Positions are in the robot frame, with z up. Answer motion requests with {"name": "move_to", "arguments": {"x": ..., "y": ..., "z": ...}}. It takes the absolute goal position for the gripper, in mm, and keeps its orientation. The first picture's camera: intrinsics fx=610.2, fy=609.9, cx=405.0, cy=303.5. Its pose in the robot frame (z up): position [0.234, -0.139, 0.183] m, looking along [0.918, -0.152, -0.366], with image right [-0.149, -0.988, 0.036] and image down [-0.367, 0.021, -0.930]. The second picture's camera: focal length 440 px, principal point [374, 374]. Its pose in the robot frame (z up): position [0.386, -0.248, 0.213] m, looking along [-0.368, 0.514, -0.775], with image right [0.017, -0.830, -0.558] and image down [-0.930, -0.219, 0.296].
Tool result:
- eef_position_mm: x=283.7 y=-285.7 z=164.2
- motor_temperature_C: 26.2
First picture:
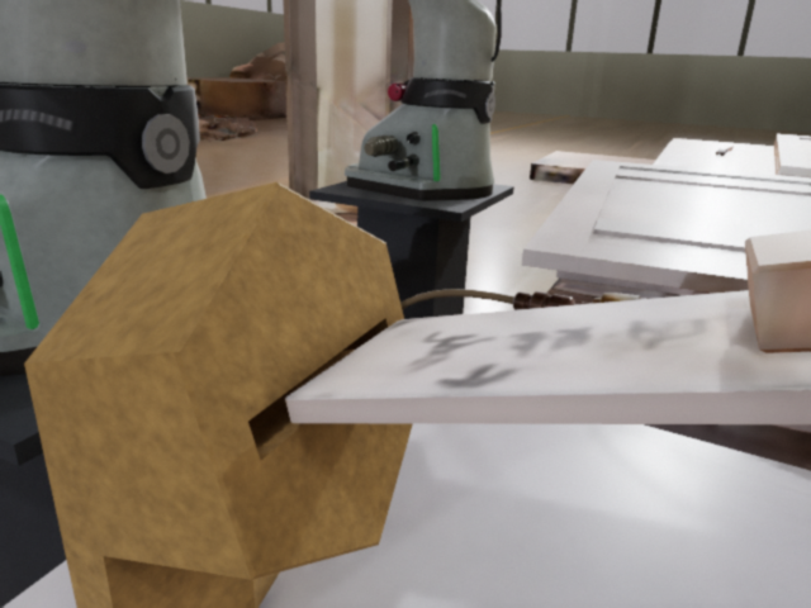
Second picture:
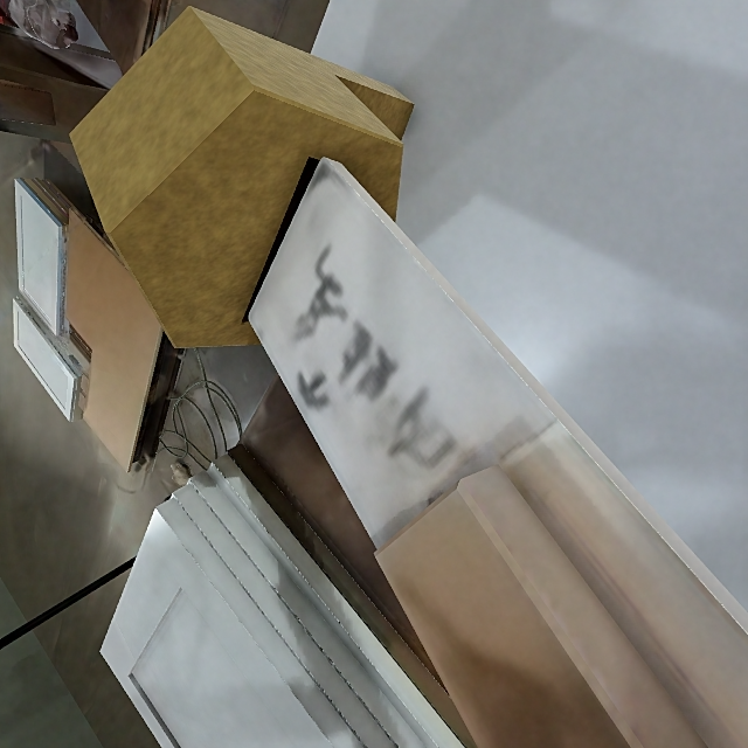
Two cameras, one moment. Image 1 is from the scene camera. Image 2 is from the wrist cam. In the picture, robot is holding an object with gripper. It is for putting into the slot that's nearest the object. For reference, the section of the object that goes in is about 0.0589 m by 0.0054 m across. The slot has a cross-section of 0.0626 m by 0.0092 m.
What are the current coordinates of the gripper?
x=283.7 y=-285.7 z=164.2
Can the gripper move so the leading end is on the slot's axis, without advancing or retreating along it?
{"name": "move_to", "arguments": {"x": 279.4, "y": -283.4, "z": 162.6}}
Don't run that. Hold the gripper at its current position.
{"name": "move_to", "arguments": {"x": 283.7, "y": -285.7, "z": 164.2}}
